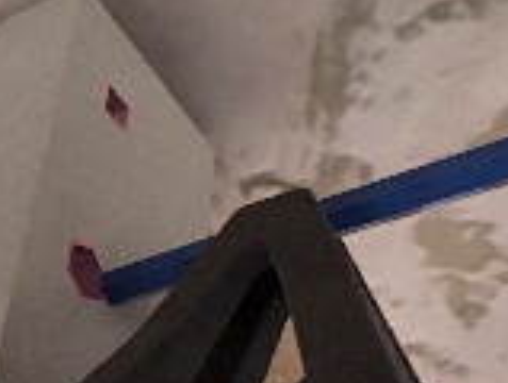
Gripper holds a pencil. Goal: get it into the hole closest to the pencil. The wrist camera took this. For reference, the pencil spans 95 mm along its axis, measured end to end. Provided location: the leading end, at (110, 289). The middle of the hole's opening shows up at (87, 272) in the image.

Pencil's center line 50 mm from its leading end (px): (356, 210)
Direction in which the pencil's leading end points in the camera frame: [-0.84, 0.28, 0.46]
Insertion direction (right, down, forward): [-0.84, 0.29, 0.45]
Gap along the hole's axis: 1.8 mm
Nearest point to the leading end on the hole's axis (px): (95, 269)
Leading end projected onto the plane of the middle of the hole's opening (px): (102, 292)
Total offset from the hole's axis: 5.4 mm
